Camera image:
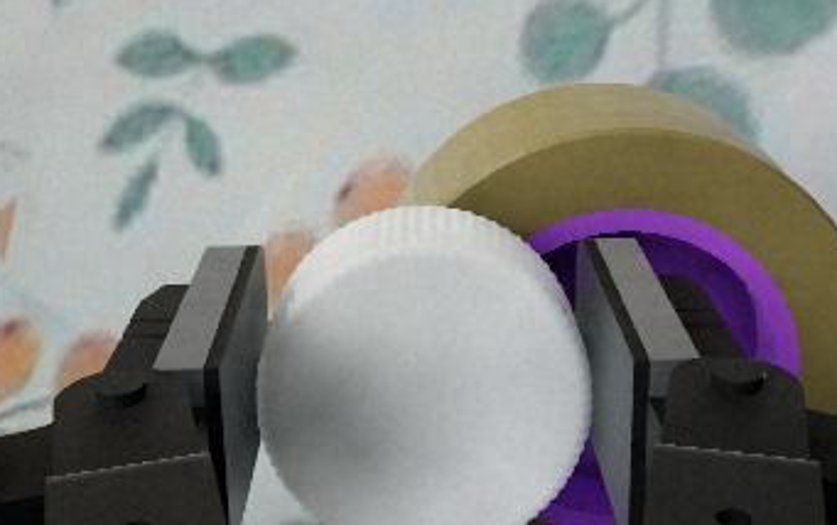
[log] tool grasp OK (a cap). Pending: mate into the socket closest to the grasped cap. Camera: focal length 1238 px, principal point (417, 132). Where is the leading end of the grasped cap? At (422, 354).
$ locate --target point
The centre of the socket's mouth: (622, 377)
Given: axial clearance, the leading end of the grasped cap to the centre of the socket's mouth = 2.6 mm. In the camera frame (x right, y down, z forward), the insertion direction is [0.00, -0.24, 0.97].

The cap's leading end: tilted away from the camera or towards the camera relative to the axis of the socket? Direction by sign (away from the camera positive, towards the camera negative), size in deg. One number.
2.7
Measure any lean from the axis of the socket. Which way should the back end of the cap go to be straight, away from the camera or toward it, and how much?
Away from the camera, 2.7 degrees.
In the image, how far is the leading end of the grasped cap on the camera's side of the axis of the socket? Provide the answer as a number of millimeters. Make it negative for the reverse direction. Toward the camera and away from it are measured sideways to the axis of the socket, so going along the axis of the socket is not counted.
9.8
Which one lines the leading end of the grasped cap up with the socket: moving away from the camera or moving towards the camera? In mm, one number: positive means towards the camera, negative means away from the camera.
-9.8
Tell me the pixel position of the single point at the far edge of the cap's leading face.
(452, 495)
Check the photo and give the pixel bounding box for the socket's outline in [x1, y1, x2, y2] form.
[468, 231, 777, 515]
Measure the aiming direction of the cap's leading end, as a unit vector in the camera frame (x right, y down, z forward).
[-0.01, -0.19, 0.98]
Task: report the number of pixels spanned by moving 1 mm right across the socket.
7.5
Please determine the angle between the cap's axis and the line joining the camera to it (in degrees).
21.4 degrees
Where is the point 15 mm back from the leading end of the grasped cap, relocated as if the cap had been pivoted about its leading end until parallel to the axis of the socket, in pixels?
(423, 406)
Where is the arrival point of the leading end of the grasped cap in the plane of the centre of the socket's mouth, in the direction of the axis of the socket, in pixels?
(422, 346)
